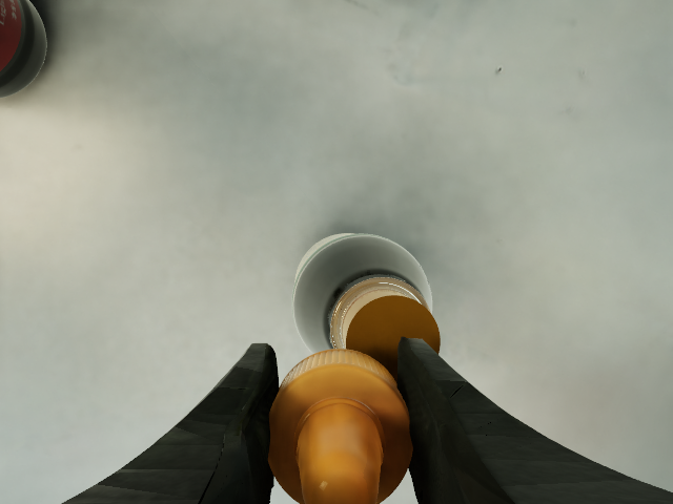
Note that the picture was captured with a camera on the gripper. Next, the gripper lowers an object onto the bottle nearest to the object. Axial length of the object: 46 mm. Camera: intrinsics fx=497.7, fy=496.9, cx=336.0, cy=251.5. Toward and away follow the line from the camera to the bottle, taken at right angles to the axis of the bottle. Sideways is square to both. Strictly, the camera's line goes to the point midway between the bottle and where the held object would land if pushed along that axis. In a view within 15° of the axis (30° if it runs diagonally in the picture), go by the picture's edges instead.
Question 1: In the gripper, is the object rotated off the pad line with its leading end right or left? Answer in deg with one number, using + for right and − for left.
1
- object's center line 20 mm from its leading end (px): (339,441)
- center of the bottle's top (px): (393,342)
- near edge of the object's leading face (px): (312,353)
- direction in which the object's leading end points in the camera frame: [0.00, 0.05, 1.00]
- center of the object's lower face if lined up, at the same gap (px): (403,355)
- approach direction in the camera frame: [-0.07, -0.04, 1.00]

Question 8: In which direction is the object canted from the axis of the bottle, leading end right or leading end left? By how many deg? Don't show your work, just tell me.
1° right
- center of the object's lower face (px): (338,414)
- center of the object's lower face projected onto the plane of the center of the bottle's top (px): (335,395)

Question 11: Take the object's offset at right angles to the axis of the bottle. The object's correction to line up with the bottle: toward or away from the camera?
Toward
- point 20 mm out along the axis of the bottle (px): (409,362)
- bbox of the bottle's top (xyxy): [346, 295, 439, 389]

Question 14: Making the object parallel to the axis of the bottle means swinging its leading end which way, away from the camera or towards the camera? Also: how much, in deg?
7° towards

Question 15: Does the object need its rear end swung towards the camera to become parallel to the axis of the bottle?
no
